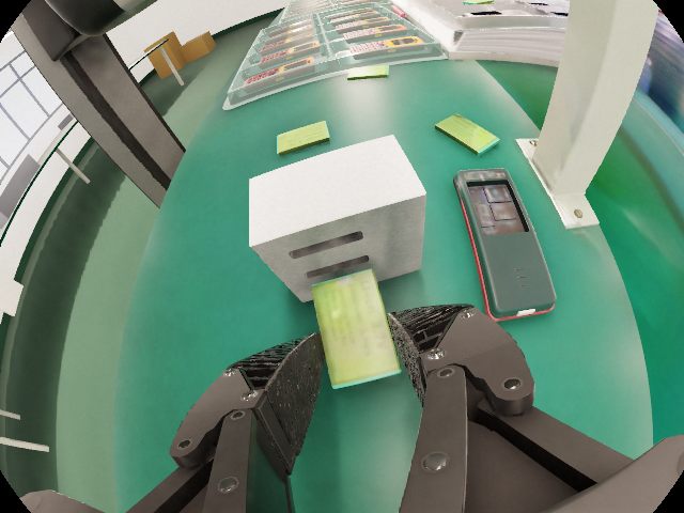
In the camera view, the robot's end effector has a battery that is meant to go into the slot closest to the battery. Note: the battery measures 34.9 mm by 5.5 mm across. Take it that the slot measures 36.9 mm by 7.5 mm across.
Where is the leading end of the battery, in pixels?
x=342, y=277

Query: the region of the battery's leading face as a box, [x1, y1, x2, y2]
[310, 267, 373, 287]

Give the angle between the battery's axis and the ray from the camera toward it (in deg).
69

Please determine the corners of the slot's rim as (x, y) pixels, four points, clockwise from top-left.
x=302, y=273, x=367, y=254, x=369, y=261, x=307, y=278

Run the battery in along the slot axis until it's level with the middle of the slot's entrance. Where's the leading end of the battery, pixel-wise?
x=339, y=266

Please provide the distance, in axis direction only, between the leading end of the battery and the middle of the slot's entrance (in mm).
7.3

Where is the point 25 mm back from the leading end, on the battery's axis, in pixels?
x=352, y=322

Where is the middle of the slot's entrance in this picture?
x=336, y=267

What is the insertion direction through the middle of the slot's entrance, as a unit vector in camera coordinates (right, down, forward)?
[-0.20, -0.83, 0.51]

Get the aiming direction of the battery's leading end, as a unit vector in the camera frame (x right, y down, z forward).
[-0.22, -0.88, 0.43]

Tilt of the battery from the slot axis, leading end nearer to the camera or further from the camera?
nearer

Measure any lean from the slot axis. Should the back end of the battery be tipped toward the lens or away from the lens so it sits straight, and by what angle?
Toward the lens, 5°

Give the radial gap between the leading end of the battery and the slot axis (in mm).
1.7
